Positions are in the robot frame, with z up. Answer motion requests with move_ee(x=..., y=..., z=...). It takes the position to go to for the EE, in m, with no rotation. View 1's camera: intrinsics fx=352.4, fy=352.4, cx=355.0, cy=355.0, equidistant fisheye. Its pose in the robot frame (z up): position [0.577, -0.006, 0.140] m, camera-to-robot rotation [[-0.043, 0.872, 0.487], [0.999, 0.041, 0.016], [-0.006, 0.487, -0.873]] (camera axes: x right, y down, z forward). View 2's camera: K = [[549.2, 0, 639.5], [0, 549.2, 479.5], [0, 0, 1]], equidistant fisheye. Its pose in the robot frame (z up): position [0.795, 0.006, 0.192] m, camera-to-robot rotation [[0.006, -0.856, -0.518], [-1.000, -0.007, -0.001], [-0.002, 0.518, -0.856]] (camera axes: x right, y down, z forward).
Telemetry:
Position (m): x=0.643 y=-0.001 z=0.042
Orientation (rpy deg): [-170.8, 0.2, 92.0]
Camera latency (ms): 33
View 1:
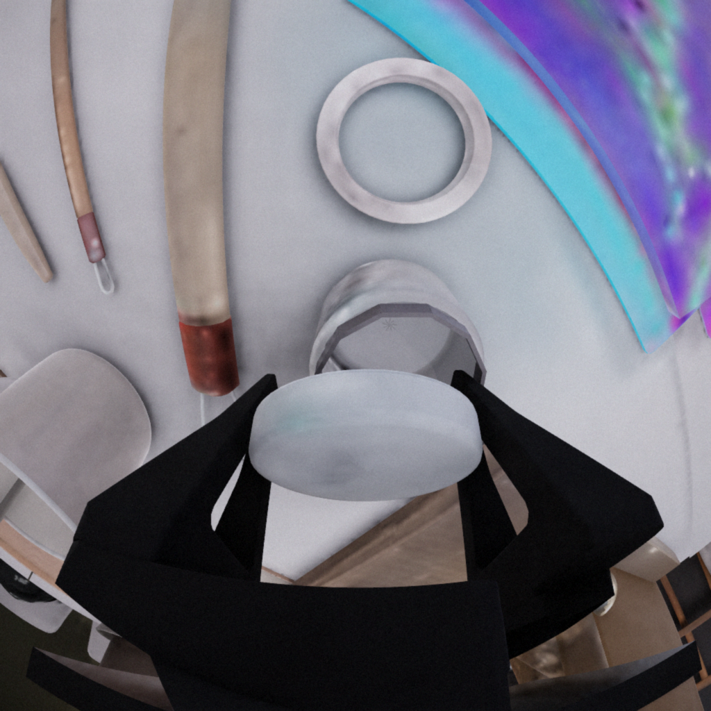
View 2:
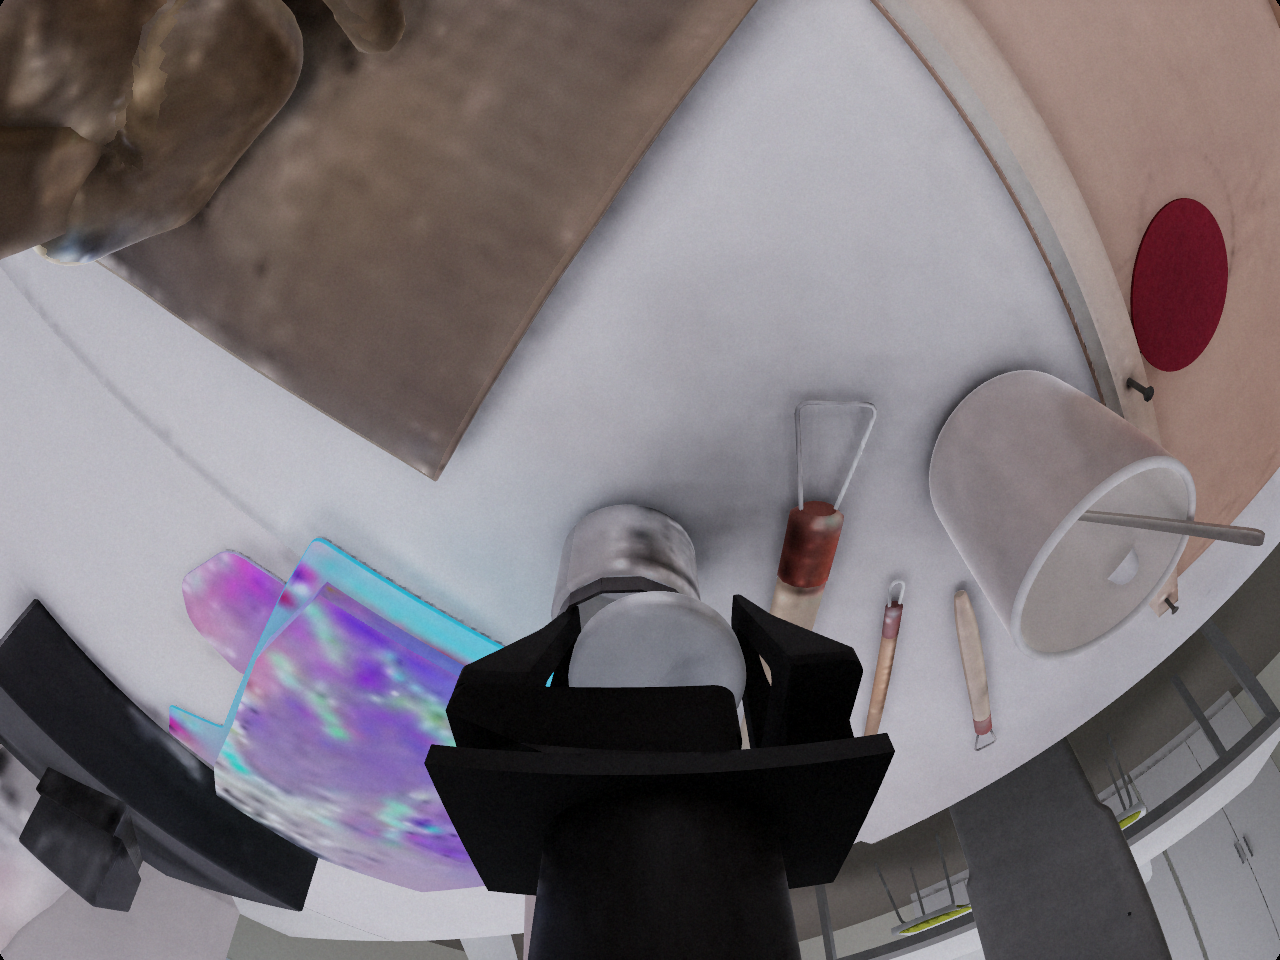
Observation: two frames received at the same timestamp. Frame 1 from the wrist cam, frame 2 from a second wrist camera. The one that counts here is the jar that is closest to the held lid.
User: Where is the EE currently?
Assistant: x=0.643 y=-0.001 z=0.042

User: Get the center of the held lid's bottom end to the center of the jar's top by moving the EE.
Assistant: move_ee(x=0.640, y=0.010, z=0.025)
